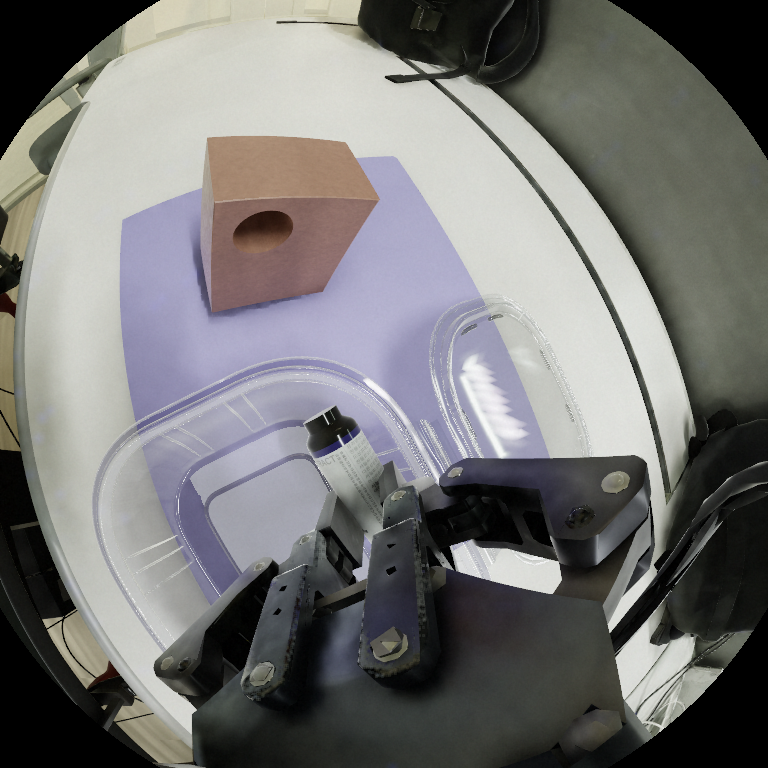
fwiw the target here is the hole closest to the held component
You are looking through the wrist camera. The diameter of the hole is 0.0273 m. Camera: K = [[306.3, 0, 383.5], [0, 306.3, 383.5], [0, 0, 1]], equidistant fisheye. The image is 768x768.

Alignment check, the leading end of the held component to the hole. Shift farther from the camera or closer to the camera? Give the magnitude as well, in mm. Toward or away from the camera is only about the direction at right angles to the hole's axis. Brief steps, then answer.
Leading end at (319, 414), hole at (263, 233)
Gap along the axis ≈ 79.5 mm
Pushed straight in, it lands at (267, 259)
Its miss has a component of 26.4 px farther from the camera
Scale that way ≈ 1.28 px/mm
Offset = 26.4 / 1.28 = 20.6 mm
Final answer: Closer, 20.6 mm

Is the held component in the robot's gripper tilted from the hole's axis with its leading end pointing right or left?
Left

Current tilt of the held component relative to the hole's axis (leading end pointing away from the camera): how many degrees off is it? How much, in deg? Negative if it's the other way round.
-10

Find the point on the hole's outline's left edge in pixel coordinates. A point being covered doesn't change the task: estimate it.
(233, 243)

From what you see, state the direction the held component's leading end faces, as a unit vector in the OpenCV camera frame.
[-0.48, -0.87, -0.10]

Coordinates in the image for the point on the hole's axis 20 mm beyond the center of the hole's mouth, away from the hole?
(273, 268)

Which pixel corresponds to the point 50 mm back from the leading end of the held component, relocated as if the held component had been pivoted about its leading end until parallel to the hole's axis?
(365, 523)
